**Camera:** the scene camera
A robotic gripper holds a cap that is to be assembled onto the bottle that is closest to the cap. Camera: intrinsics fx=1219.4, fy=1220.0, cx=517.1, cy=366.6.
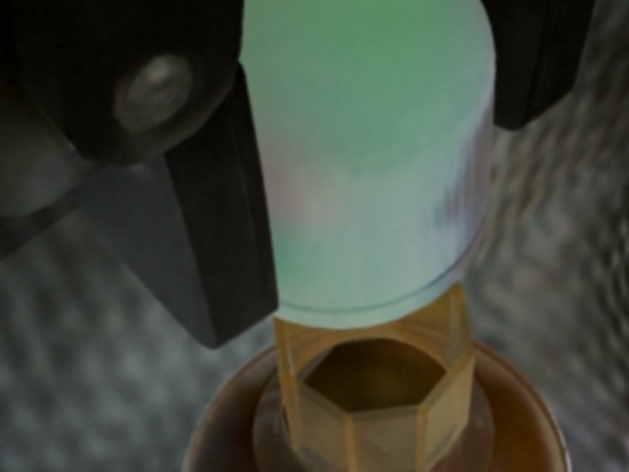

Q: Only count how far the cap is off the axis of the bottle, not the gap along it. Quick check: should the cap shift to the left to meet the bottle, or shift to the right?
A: It should shift to the right.

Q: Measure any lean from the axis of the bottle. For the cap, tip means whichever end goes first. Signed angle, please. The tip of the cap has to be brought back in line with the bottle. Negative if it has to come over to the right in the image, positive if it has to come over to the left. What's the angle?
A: 2.6°

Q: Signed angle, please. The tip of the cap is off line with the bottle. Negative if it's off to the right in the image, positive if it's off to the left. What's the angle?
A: -2.6°

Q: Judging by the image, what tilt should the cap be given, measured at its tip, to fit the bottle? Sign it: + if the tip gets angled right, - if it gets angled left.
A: -2.6°

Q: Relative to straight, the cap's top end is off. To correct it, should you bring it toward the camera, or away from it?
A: toward

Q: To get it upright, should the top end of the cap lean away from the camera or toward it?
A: toward
